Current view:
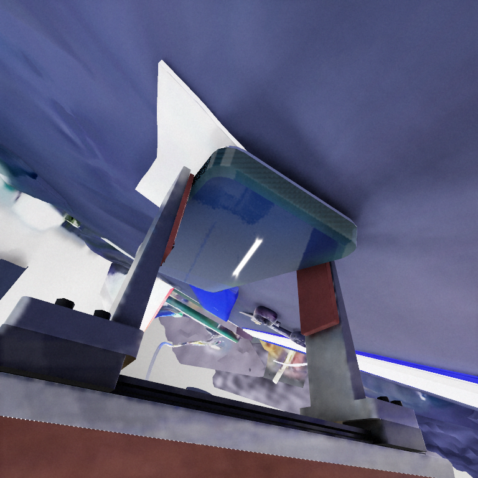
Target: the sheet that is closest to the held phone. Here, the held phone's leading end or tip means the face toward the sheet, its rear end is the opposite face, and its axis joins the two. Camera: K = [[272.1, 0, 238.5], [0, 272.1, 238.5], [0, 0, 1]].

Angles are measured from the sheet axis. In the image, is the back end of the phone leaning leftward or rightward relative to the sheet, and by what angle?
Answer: Rightward, 12°

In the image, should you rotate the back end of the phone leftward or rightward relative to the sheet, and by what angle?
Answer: Leftward, 12°

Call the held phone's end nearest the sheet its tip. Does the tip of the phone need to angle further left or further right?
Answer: Further right

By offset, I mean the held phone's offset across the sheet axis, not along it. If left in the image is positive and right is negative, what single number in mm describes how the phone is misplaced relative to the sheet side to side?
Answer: -24.2 mm

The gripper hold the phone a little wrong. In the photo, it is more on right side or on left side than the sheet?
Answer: Right side

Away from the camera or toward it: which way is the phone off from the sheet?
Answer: toward

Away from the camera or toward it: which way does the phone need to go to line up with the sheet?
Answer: away

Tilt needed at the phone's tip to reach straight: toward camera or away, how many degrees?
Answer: Toward, 9°

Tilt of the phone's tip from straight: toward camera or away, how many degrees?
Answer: Away, 9°
